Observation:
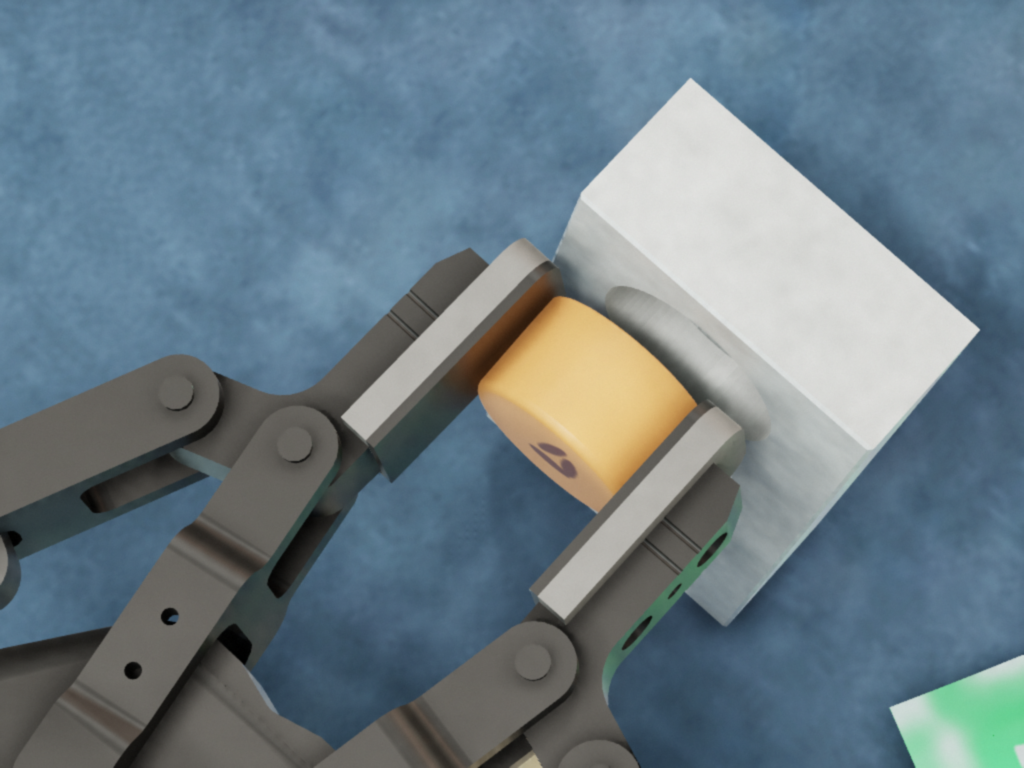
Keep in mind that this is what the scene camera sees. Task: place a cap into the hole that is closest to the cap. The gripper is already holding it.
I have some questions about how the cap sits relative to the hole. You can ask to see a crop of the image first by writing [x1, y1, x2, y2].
[490, 190, 840, 540]
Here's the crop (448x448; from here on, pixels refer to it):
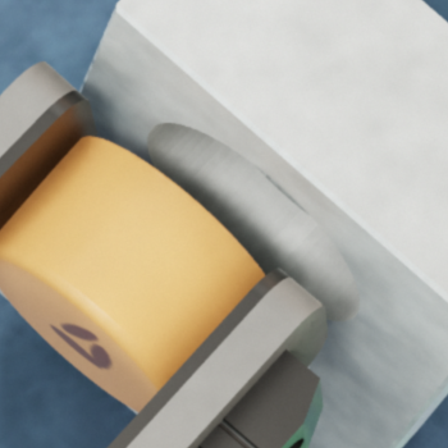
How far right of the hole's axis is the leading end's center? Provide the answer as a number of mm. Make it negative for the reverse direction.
-6
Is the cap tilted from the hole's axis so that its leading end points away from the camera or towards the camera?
Towards
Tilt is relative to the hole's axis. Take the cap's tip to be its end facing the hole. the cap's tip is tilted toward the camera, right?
yes
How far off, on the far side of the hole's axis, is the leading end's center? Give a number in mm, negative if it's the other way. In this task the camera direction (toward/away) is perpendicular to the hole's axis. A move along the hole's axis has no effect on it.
0
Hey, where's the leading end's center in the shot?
(179, 226)
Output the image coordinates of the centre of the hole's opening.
(252, 222)
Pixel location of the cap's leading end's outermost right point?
(279, 314)
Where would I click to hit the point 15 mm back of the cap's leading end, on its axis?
(94, 322)
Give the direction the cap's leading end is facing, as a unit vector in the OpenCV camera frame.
[0.65, -0.73, 0.20]
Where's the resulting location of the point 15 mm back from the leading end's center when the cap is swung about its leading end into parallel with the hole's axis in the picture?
(94, 318)
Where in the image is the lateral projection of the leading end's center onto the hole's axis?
(216, 261)
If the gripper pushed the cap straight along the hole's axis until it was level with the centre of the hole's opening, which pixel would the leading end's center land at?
(215, 187)
